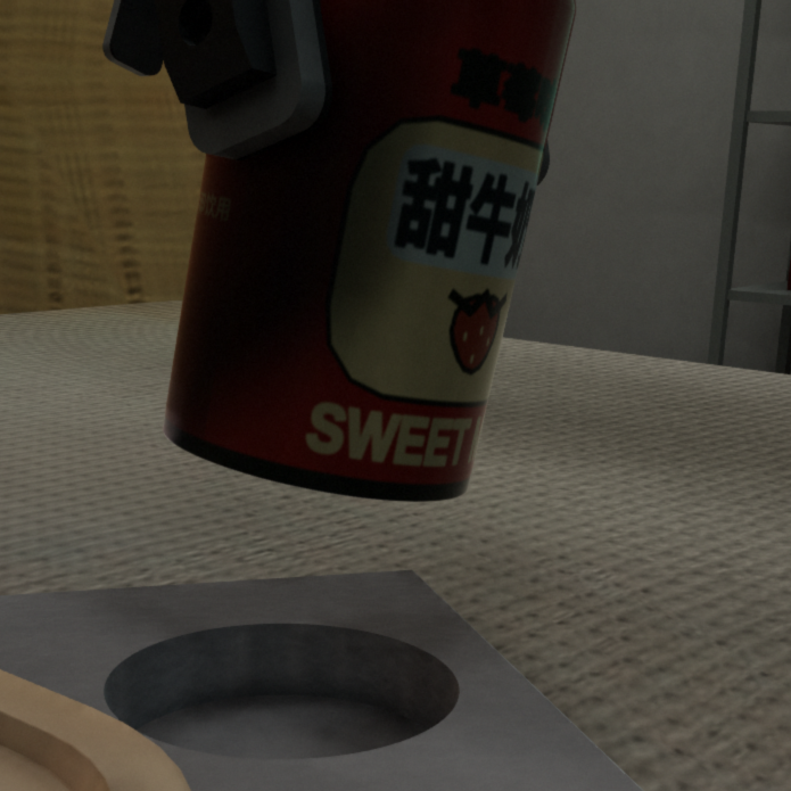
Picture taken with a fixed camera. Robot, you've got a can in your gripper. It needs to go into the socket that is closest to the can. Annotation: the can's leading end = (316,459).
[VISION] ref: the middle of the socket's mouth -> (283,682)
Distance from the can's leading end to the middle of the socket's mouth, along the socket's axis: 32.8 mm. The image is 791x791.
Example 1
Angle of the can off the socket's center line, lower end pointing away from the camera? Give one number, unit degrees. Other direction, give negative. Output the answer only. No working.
-1
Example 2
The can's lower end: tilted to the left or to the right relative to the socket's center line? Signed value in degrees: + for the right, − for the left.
-10
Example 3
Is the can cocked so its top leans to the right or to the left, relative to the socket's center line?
right
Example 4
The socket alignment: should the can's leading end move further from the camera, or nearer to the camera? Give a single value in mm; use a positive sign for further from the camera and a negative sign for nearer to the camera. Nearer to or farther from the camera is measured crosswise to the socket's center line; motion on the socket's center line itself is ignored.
-20
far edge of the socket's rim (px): (285,623)
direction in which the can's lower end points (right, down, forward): [-0.20, 0.94, 0.27]
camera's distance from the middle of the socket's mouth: 21.6 cm
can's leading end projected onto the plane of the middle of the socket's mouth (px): (313,640)
